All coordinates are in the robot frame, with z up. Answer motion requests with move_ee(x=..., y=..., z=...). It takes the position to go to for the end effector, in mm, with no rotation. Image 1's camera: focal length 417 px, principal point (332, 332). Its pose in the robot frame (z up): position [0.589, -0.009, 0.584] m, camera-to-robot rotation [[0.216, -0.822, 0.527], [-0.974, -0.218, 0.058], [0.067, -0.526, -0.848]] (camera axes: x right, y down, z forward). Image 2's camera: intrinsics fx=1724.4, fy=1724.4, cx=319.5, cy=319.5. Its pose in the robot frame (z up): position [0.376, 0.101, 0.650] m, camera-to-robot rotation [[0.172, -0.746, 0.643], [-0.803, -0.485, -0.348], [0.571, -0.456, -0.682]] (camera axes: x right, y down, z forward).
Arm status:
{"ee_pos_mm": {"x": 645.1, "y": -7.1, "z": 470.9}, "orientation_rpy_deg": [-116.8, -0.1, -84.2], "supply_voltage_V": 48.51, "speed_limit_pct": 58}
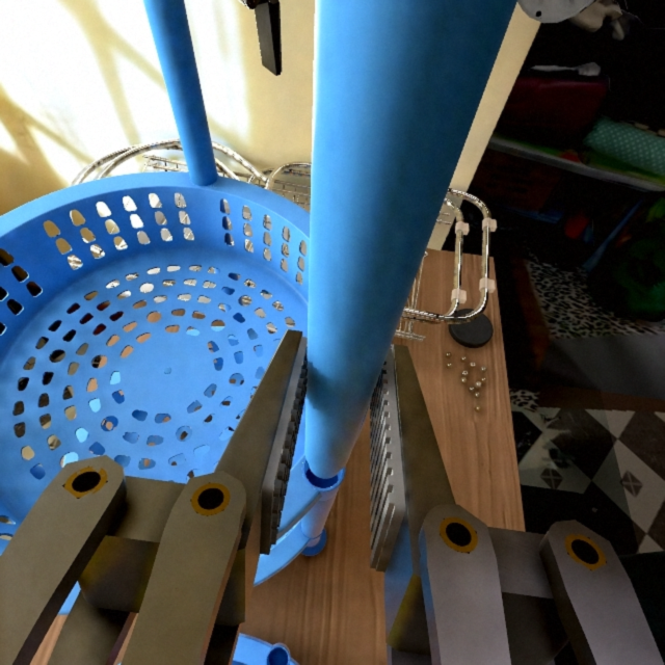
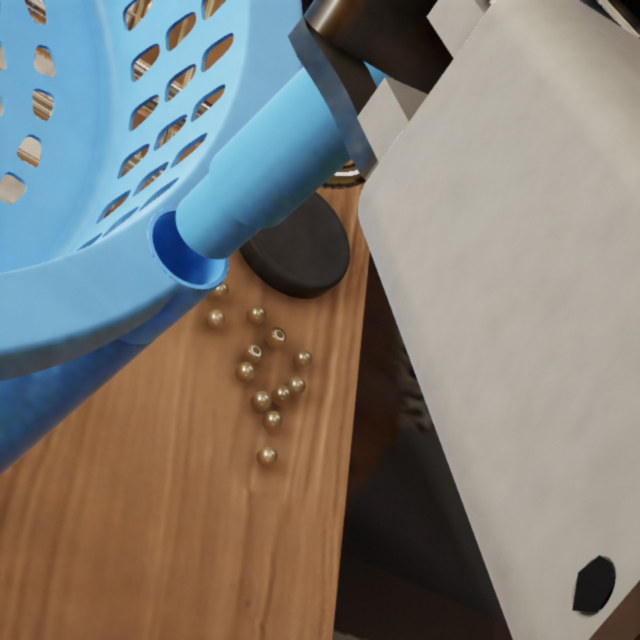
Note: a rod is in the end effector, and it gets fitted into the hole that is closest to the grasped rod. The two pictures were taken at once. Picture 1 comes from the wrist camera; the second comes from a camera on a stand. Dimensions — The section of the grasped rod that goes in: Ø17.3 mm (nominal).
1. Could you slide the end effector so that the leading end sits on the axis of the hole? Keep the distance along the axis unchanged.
move_ee(x=643.1, y=-6.9, z=470.9)
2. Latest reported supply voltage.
48.51 V
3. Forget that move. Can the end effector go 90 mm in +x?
move_ee(x=735.1, y=-7.1, z=470.9)
